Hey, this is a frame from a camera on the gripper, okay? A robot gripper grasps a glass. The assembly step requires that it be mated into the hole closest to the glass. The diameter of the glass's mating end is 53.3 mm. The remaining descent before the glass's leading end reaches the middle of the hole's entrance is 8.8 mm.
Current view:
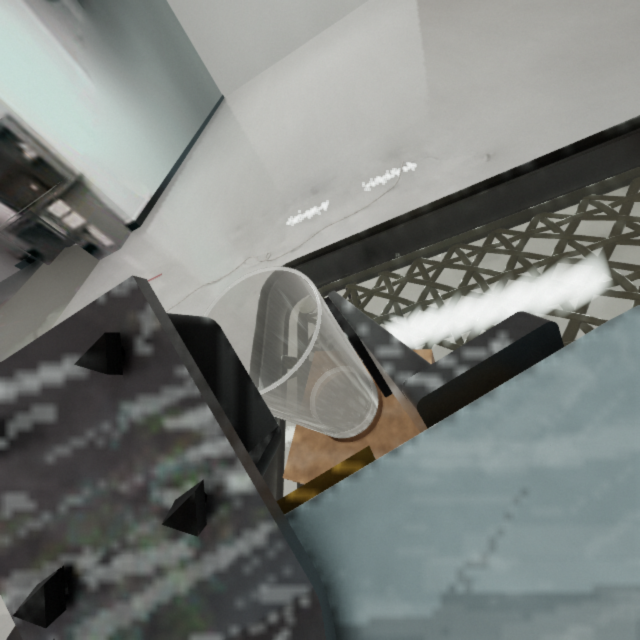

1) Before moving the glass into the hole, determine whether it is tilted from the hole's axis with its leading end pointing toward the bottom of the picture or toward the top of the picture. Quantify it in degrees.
7.3° up
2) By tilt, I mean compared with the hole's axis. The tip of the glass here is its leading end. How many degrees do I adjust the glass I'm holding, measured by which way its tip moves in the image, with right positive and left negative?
3.6°
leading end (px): (343, 400)
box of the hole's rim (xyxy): [315, 372, 382, 442]
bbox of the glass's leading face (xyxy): [311, 367, 378, 438]
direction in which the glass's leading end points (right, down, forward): [0.36, 0.47, 0.80]
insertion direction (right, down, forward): [0.42, 0.56, 0.71]
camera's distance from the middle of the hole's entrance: 22.3 cm
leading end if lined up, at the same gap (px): (343, 400)
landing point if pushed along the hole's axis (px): (347, 404)
